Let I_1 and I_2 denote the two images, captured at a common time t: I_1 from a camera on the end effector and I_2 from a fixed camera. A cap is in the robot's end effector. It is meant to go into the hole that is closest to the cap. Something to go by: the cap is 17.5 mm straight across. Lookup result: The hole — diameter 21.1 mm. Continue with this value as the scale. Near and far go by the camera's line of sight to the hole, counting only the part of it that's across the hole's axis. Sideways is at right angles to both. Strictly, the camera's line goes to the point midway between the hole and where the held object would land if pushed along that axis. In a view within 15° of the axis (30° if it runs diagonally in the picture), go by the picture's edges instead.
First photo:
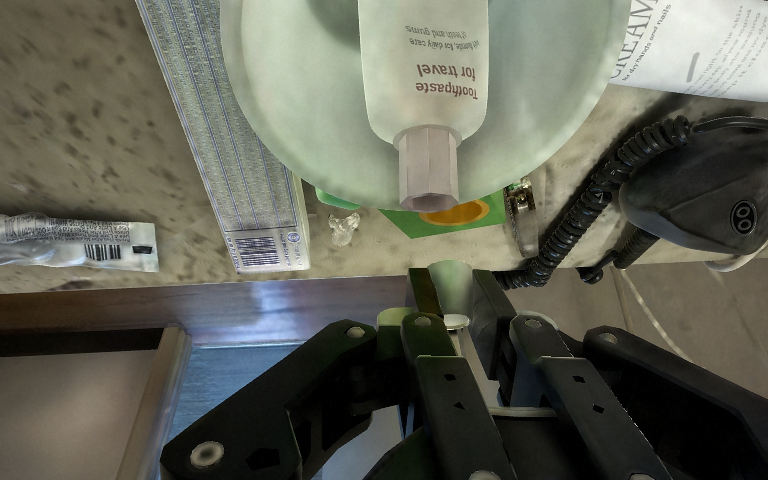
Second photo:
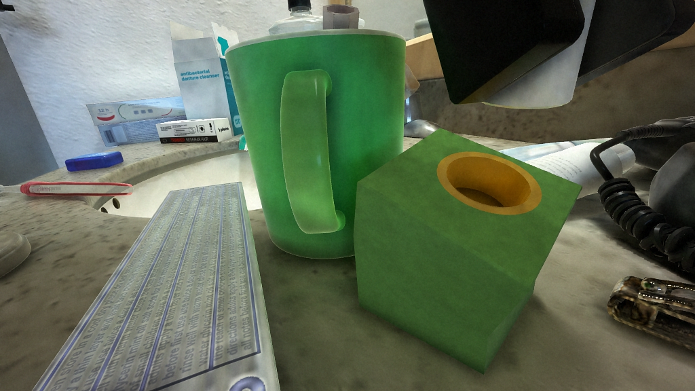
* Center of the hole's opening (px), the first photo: (453, 212)
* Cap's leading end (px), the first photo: (448, 270)
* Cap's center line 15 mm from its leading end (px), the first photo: (450, 309)
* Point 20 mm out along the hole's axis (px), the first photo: (457, 263)
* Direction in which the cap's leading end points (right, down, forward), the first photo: [0.01, -0.84, 0.55]
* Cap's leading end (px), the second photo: (518, 98)
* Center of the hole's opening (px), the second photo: (487, 179)
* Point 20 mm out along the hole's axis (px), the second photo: (521, 106)
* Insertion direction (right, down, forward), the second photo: [-0.03, 0.74, 0.67]
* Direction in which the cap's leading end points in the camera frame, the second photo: [0.06, 0.85, 0.52]
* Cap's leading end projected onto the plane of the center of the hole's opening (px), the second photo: (480, 184)
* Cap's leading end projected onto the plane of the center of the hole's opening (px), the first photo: (444, 213)
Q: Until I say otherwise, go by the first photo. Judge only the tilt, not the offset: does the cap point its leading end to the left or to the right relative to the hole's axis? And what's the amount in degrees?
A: Left, 1°
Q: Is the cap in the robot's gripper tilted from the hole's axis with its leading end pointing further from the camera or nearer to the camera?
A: Further
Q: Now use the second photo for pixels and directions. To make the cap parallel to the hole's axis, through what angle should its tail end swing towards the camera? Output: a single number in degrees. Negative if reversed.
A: 6
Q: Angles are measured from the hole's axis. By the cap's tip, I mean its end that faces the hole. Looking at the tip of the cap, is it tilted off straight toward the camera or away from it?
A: Toward
